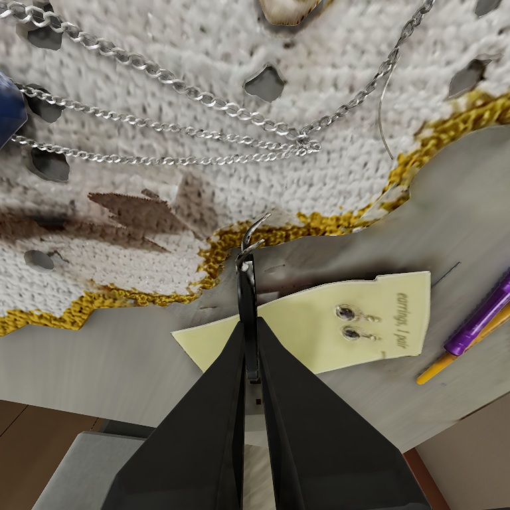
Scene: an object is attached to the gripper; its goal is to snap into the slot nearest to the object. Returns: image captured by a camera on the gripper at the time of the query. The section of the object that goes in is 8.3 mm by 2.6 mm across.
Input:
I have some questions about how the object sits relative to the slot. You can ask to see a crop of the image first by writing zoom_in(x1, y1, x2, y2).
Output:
zoom_in(200, 320, 300, 420)
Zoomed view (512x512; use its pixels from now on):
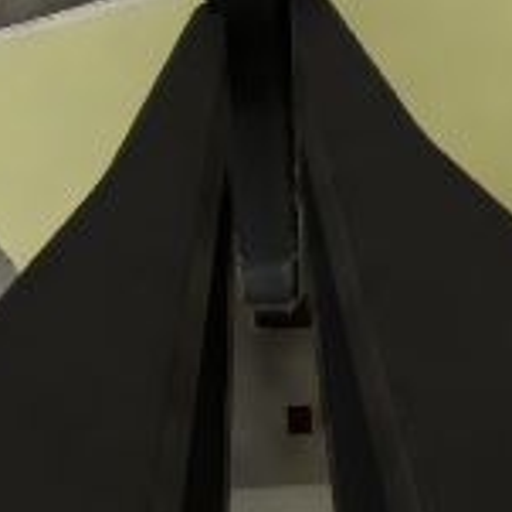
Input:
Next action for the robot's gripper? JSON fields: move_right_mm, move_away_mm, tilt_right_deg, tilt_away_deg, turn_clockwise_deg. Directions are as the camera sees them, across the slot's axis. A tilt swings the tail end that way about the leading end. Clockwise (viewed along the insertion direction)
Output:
{"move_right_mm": 2.7, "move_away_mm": 1.0, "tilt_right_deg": 3, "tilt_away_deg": 7, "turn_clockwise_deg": -8}
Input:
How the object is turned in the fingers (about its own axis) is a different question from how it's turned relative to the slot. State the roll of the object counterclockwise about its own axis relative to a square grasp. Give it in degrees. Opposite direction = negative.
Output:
-8
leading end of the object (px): [272, 309]
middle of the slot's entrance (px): [291, 311]
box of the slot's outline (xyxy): [254, 294, 327, 329]
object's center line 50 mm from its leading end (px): [260, 98]
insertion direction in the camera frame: [-0.04, 0.90, 0.44]
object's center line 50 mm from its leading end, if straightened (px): [288, 53]
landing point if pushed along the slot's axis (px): [271, 316]
